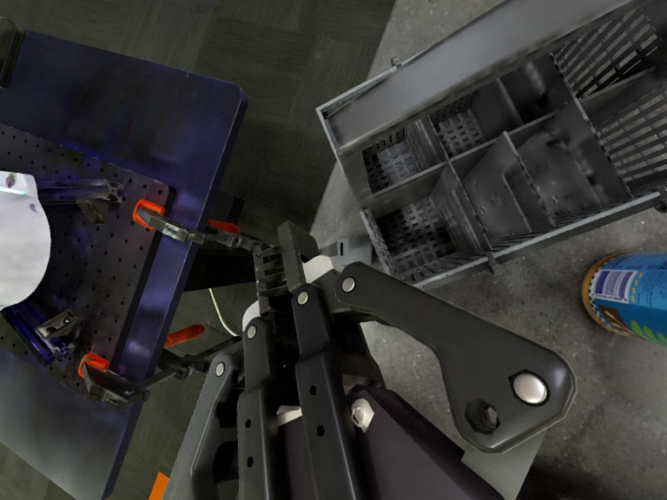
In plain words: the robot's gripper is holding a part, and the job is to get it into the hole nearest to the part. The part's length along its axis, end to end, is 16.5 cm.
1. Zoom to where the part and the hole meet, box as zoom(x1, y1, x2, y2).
zoom(280, 210, 380, 310)
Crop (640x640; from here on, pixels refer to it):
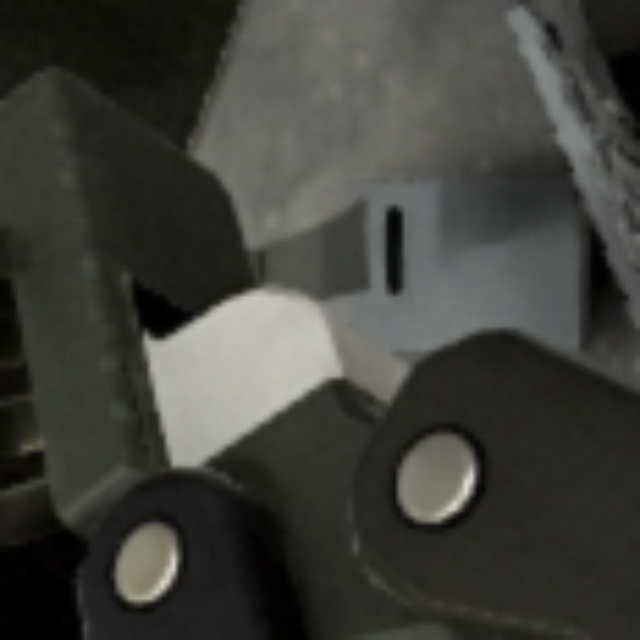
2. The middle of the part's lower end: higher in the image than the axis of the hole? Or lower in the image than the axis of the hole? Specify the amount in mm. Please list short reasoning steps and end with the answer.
Leading end at (363, 244), hole at (394, 250)
Gap along the axis ≈ 28.8 mm
Pushed straight in, it lands at (396, 253)
Its miss has a component of 2.8 px down in the image
Scale that way ≈ 5.93 px/mm
Offset = 2.8 / 5.93 = 0.5 mm
Final answer: Lower, 0.5 mm
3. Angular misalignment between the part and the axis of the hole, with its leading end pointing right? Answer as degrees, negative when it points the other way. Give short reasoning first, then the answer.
Leading end at (363, 244)
50 mm back along its center line: (296, 265)
If it were straight, that would be at (283, 223)
The difference has a component of 12.2 px right
At about 7.81 px/mm, that's 12.2 / 7.81 = 1.6 mm
Its back end leans asin(1.6 / 50) = 2° that way, so its leading end points left
Final answer: -2
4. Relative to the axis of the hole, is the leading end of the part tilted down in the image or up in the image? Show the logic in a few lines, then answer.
Leading end at (363, 244)
50 mm back along its center line: (296, 265)
If it were straight, that would be at (283, 223)
The difference has a component of 41.6 px down in the image
At about 8.1 px/mm, that's 41.6 / 8.1 = 5.1 mm
Its back end leans asin(5.1 / 50) = 6° that way, so its leading end points up in the image
Final answer: Up
